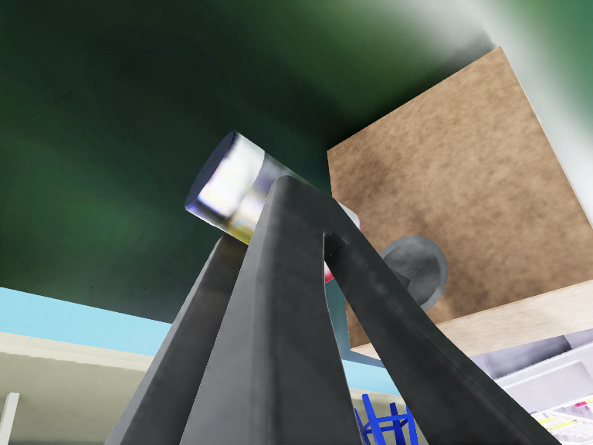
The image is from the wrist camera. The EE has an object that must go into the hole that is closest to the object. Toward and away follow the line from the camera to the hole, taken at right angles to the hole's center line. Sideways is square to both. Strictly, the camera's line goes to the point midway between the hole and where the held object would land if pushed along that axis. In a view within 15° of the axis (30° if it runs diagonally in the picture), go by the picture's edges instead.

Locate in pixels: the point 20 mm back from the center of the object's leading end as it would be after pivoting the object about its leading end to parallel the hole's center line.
(274, 214)
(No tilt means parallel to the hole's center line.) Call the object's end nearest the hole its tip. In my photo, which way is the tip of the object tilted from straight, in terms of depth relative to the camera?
Toward the camera
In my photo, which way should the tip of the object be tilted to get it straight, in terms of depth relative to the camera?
Away from the camera
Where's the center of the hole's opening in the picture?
(406, 275)
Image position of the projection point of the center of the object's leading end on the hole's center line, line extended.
(340, 235)
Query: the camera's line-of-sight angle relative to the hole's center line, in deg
34
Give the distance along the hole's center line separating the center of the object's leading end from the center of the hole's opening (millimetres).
31
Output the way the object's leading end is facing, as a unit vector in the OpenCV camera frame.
[0.78, 0.50, 0.37]
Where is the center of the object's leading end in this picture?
(334, 248)
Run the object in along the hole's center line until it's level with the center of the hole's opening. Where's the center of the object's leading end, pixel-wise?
(401, 286)
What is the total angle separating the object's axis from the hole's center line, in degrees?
19
